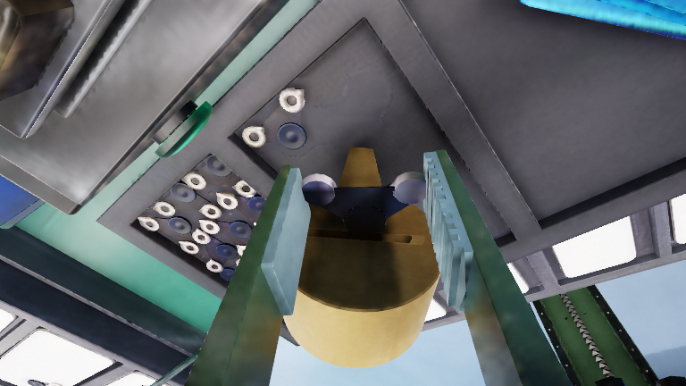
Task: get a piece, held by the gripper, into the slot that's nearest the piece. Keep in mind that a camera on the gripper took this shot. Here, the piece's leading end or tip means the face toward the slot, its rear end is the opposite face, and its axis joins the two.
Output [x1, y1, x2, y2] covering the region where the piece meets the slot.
[280, 120, 480, 320]
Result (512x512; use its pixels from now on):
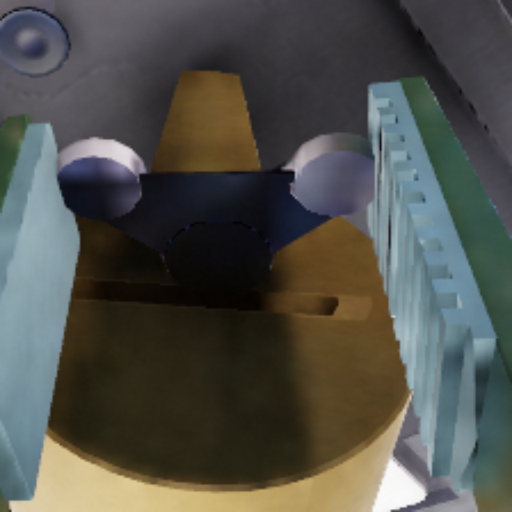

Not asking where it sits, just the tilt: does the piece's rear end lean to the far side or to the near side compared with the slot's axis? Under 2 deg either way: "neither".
Near side

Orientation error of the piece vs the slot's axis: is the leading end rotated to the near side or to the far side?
Far side

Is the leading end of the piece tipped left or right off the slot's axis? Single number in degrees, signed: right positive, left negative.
+5

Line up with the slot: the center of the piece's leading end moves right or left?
Left
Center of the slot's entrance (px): [203, 297]
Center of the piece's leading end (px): [218, 292]
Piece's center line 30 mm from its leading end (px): [216, 146]
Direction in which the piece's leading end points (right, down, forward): [0.05, 0.75, 0.65]
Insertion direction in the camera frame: [-0.04, 0.80, 0.60]
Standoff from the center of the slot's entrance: 1.3 mm
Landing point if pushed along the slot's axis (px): [218, 297]
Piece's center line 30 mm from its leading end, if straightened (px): [235, 138]
